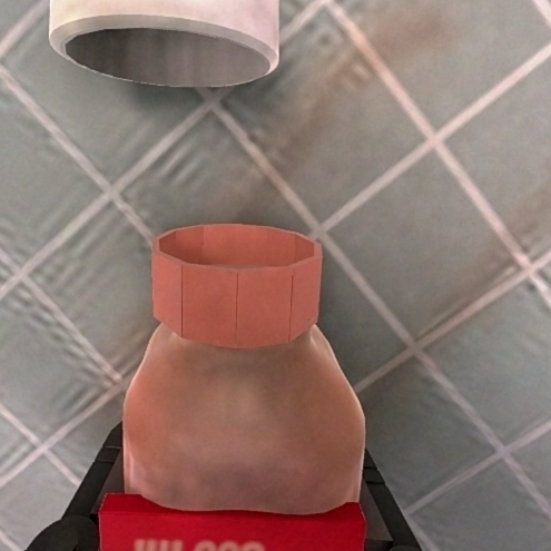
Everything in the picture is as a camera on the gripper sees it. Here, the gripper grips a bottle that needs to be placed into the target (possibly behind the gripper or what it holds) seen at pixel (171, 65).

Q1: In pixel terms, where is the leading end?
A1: (236, 240)

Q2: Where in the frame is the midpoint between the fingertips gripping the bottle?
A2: (236, 448)

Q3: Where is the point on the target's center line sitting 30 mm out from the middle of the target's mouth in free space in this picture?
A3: (170, 213)

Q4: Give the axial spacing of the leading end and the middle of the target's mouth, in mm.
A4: 35.3

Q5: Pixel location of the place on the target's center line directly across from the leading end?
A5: (170, 237)

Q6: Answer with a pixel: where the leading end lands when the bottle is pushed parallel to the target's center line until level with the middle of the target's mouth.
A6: (243, 67)

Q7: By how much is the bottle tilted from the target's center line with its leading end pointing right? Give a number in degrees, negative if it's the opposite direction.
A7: 0

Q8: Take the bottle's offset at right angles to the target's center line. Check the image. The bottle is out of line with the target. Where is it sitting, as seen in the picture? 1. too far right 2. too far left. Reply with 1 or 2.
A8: 1

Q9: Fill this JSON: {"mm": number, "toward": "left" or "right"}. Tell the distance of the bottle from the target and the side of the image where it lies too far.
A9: {"mm": 14.1, "toward": "right"}

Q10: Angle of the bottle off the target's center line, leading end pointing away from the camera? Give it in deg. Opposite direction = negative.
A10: +1

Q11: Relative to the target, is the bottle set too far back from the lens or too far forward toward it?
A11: Too far forward toward the lens, 1.5 mm.

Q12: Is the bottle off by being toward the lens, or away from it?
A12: Toward the lens, 1.5 mm.
